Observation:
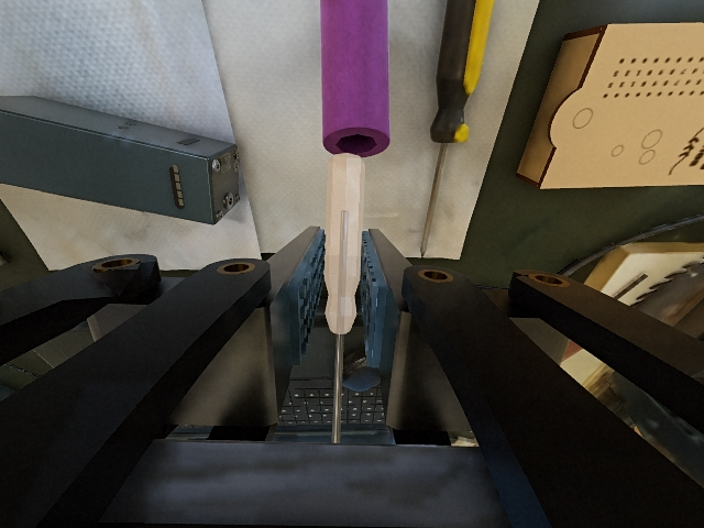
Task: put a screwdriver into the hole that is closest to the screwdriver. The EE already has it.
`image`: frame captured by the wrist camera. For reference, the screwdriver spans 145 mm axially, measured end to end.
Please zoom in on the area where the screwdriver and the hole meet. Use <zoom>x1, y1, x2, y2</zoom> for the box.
<zoom>250, 70, 450, 270</zoom>
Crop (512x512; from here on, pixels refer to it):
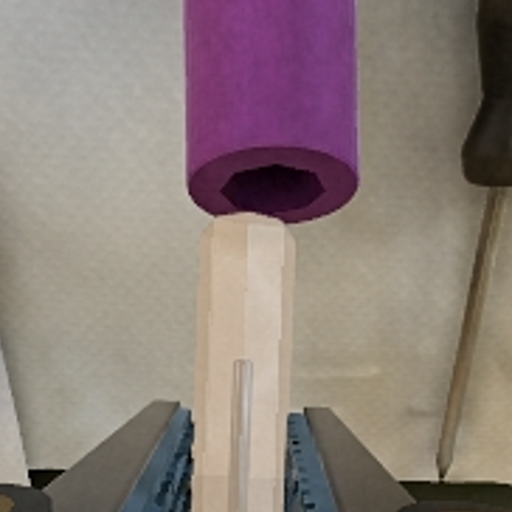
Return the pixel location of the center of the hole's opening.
(272, 191)
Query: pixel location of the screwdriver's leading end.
(248, 229)
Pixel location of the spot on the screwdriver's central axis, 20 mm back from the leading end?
(243, 348)
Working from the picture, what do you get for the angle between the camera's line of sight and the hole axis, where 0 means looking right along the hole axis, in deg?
65
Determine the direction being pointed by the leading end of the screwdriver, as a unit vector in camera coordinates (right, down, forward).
[0.04, -1.00, 0.01]
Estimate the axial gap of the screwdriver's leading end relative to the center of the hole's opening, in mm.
7.5
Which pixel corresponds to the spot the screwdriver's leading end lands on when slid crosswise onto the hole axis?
(273, 234)
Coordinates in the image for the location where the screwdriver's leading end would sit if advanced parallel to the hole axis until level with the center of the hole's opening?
(247, 184)
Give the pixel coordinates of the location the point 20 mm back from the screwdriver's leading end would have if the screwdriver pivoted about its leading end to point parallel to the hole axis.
(250, 349)
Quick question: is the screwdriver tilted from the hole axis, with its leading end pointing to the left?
no
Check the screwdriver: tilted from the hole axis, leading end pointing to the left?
no
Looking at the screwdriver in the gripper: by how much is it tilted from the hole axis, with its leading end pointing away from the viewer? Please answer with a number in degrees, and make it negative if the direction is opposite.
+1
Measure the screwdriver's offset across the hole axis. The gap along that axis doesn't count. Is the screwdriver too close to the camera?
Yes.
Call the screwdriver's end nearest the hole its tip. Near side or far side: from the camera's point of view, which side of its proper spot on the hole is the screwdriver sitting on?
Near side
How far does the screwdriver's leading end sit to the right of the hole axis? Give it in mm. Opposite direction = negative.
-4.2
